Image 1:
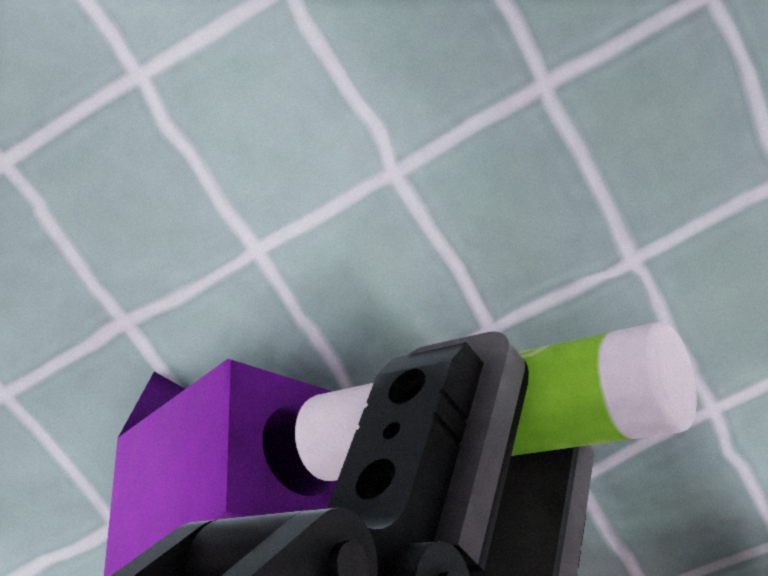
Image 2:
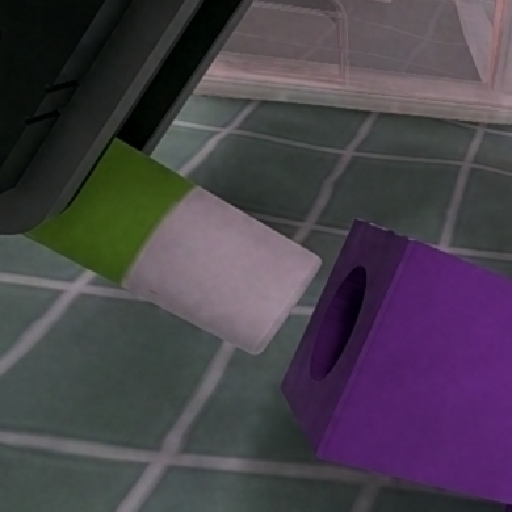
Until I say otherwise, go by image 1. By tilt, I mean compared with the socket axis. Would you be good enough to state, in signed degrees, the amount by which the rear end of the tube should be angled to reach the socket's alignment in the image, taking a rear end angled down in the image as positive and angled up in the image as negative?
-14°

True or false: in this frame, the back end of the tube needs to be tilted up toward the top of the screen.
True

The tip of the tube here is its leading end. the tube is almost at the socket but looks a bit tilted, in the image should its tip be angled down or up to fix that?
its tip should be angled down.

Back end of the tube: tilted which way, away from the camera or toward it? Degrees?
Away from the camera, 3°
